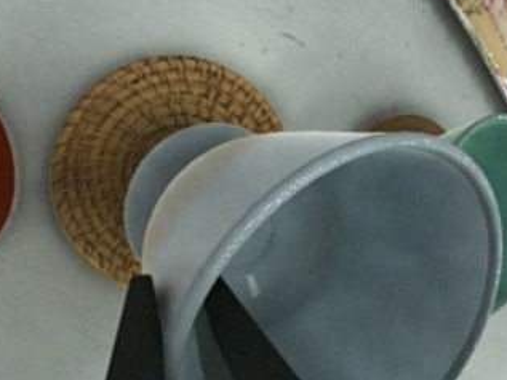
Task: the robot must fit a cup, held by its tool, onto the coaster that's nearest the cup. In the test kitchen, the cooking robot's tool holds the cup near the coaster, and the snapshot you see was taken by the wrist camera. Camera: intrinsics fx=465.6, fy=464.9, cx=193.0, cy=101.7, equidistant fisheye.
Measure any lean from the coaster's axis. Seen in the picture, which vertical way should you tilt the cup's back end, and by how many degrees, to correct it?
Up, 6°
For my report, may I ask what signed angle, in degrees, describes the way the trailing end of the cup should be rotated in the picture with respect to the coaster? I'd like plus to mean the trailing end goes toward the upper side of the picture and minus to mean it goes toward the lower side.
+6°
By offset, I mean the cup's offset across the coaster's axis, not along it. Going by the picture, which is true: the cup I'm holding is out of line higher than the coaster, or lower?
lower
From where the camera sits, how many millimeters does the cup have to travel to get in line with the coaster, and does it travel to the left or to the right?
7 mm, to the left
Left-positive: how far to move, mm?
7 mm
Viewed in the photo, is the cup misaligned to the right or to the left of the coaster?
Right
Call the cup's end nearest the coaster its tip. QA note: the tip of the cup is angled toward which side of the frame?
Left
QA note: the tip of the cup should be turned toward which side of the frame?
Right
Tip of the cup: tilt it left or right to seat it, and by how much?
Right by 5°
